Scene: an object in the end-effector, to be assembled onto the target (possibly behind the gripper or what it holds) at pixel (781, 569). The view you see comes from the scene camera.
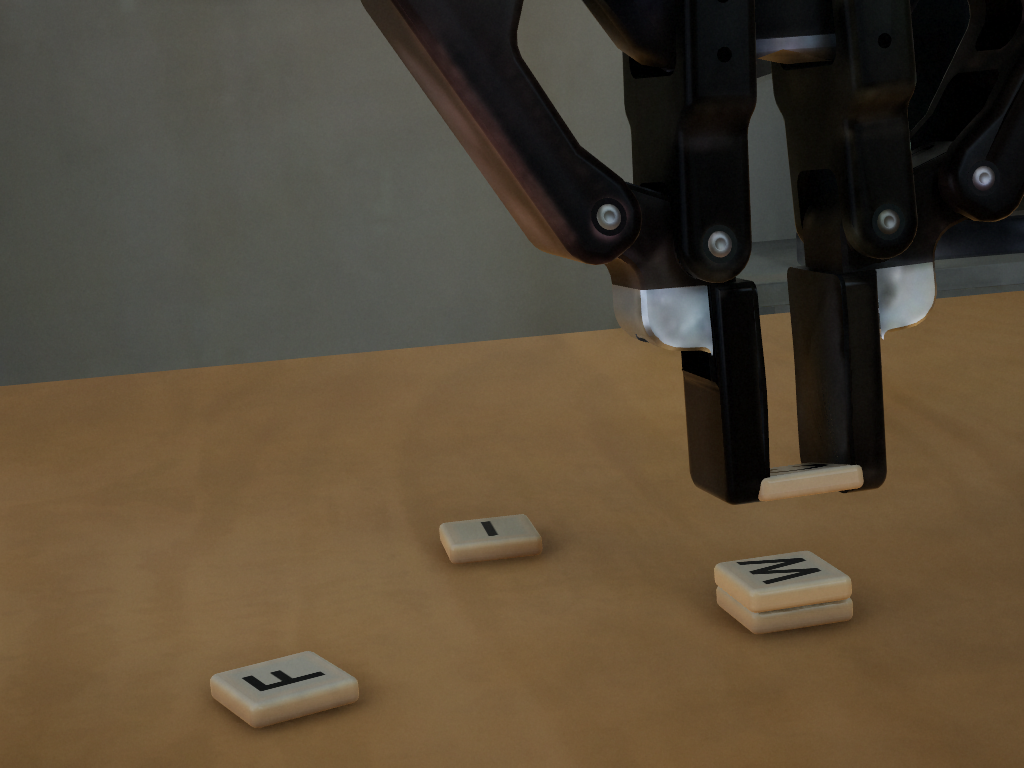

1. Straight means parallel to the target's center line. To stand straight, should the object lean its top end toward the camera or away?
toward
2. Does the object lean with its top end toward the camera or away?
away
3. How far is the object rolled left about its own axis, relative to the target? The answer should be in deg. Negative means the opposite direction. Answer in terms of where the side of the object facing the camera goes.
1
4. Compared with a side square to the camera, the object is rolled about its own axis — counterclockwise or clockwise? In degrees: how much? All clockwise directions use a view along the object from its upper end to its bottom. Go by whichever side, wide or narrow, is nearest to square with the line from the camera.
Counterclockwise, 21 deg
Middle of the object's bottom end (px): (794, 492)
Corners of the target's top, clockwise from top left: (711, 562), (810, 548), (854, 576), (750, 591)
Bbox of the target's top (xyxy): [711, 548, 854, 591]
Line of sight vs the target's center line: 73 deg
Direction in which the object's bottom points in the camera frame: [0.12, 0.99, 0.01]
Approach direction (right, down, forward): [0.07, 0.98, 0.19]
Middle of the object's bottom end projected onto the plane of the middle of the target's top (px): (797, 567)
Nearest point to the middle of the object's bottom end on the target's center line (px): (777, 494)
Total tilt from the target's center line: 11 deg
